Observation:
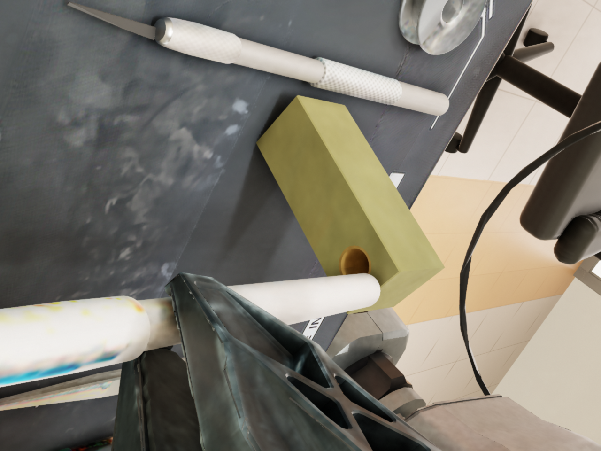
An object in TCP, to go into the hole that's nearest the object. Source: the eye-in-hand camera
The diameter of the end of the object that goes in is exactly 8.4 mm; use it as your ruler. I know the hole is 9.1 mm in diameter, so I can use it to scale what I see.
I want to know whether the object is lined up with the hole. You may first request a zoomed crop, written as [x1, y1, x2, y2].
[230, 190, 430, 390]
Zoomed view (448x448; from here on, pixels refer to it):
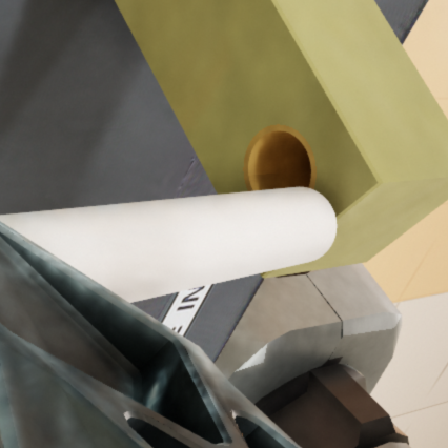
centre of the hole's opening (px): (279, 170)
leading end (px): (301, 224)
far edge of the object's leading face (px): (266, 227)
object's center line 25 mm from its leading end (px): (210, 239)
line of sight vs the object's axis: 20.6°
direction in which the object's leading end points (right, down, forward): [0.43, 0.03, 0.90]
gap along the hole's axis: 2.2 mm
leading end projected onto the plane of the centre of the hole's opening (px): (313, 223)

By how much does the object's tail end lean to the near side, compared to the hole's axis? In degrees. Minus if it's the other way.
16.7

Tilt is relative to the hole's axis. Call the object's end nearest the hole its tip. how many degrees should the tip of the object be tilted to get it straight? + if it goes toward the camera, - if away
+16.7°

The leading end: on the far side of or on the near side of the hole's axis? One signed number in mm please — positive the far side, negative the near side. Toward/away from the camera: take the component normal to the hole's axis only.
-4.1
